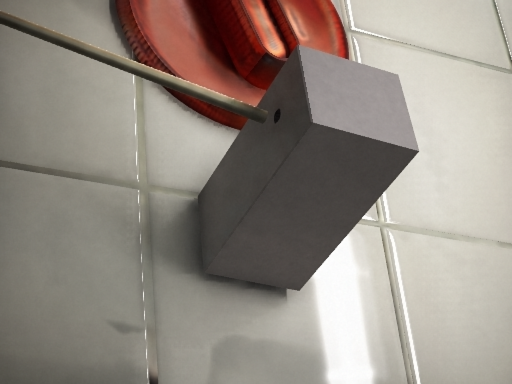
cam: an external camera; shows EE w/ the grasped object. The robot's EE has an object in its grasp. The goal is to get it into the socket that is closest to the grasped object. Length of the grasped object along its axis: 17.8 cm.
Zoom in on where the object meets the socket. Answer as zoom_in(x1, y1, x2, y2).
zoom_in(200, 50, 310, 160)
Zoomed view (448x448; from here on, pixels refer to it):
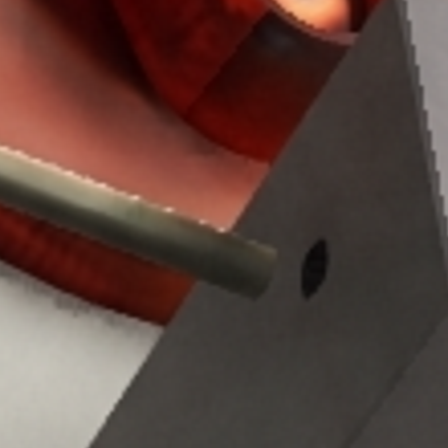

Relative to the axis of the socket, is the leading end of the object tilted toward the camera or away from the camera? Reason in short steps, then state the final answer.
Leading end at (263, 274)
20 mm back along its center line: (56, 195)
If it were straight, that would be at (53, 218)
The difference has a component of 4.8 px away from the camera
At about 3.95 px/mm, that's 4.8 / 3.95 = 1.2 mm
Its rear end leans asin(1.2 / 20) = 3° that way, so its leading end points toward the camera
Answer: toward

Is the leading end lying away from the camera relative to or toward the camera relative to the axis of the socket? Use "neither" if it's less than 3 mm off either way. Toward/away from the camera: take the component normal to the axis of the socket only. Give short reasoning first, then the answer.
Leading end at (263, 274), socket at (314, 268)
Gap along the axis ≈ 3.5 mm
Pushed straight in, it lands at (300, 284)
Its miss has a component of 9.7 px away from the camera
Scale that way ≈ 4.55 px/mm
Offset = 9.7 / 4.55 = 2.1 mm
Answer: neither

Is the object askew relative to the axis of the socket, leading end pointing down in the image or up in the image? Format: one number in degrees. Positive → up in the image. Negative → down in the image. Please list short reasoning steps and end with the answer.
Leading end at (263, 274)
20 mm back along its center line: (56, 195)
If it were straight, that would be at (53, 218)
The difference has a component of 22.8 px up in the image
At about 11.82 px/mm, that's 22.8 / 11.82 = 1.9 mm
Its rear end leans asin(1.9 / 20) = 5° that way, so its leading end points down in the image
Answer: -5

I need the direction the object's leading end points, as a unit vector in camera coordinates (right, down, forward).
[0.89, 0.31, 0.34]

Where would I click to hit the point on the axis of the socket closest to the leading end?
(278, 258)
